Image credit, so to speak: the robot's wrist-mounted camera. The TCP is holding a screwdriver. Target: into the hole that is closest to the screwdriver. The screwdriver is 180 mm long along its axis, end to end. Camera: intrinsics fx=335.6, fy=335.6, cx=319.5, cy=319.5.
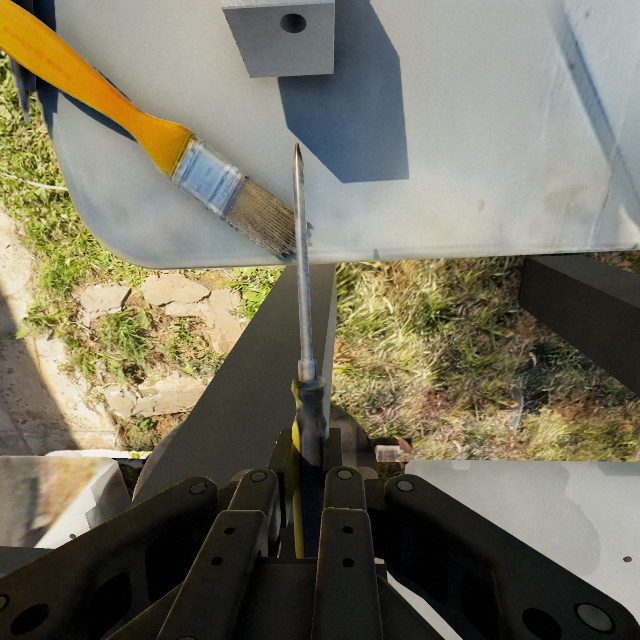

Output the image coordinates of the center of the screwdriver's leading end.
[297, 143]

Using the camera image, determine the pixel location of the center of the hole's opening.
[293, 23]

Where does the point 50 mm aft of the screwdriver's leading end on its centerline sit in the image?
[302, 277]

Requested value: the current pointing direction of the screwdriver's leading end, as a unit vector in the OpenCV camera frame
[-0.03, -0.99, -0.17]

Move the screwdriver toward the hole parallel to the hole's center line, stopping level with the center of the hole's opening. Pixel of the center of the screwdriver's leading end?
[292, 35]

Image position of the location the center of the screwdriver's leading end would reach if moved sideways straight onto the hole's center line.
[298, 137]

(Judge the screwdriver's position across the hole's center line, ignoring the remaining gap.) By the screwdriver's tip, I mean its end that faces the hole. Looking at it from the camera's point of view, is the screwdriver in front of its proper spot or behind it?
behind

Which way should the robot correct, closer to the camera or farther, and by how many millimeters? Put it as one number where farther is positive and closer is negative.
-5.6 mm

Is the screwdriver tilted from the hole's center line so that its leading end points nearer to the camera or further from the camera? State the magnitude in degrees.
Nearer, 1°

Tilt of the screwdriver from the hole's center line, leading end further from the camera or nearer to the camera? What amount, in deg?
Nearer, 1°

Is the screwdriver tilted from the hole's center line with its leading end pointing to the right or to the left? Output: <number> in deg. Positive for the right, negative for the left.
0

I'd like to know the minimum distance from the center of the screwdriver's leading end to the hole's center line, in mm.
5.6 mm
